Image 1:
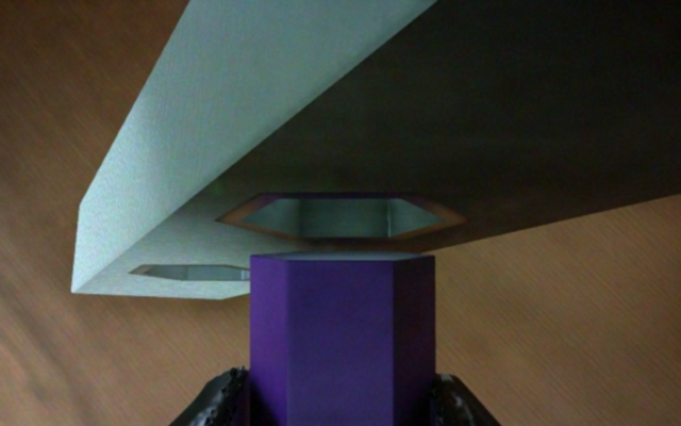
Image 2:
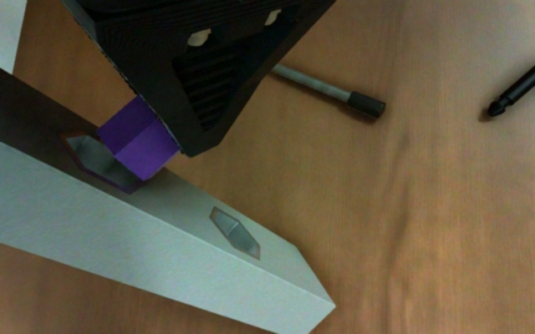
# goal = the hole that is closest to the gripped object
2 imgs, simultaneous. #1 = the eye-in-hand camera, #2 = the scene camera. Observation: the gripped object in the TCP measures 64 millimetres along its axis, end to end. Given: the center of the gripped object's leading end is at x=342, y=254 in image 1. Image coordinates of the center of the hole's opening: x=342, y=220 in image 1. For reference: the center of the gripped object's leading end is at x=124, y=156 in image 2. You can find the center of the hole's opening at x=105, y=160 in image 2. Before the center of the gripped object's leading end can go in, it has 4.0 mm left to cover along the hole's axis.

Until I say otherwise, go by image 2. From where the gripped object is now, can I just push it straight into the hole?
No. Tilt the gripped object's rear end 8° to the left and 9° toward the viewer, pivoting on its leading end. Shift the gripped object 4.3 mm to the left and 4.6 mm toward the viewer. Then push it straight in.
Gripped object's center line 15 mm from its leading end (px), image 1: x=342, y=352
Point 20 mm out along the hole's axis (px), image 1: x=341, y=362
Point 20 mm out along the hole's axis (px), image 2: x=139, y=120
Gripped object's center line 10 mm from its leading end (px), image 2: x=144, y=139
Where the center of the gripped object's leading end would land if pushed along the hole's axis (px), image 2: x=118, y=163
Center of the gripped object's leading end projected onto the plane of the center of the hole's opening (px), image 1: x=342, y=229

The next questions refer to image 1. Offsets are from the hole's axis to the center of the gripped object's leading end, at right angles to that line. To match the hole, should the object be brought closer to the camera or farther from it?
Closer

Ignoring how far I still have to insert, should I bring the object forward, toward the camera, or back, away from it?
I should bring it forward.
